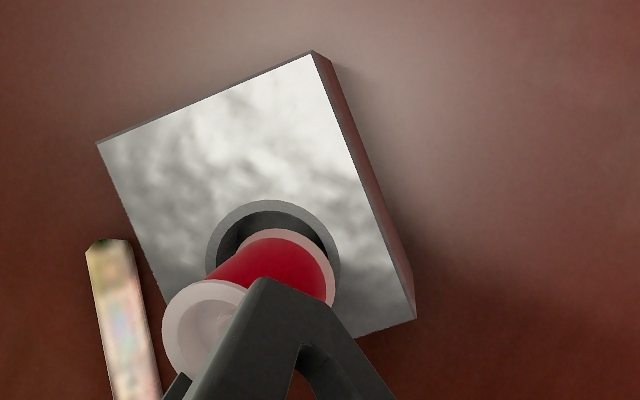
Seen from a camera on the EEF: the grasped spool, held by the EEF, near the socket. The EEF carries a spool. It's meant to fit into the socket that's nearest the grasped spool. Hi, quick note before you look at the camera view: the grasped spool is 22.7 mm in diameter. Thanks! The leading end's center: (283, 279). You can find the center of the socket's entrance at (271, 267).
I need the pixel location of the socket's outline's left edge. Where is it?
(215, 265)
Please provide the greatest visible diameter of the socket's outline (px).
116
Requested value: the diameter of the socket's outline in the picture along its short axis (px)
109
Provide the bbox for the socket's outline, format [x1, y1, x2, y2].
[215, 210, 329, 322]
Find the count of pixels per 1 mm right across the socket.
4.6
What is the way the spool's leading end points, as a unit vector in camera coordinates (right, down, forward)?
[0.32, -0.28, 0.91]
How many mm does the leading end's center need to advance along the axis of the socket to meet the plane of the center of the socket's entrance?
5 mm
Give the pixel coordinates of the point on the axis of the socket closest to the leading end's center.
(267, 274)
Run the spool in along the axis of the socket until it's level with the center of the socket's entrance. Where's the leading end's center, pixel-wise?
(288, 272)
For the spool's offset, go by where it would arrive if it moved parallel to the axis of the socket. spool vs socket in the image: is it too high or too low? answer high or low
low
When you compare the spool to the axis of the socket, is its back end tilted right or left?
left
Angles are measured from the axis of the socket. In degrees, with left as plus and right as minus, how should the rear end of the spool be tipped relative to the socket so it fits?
-11°
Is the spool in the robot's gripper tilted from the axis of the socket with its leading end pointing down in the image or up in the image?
up
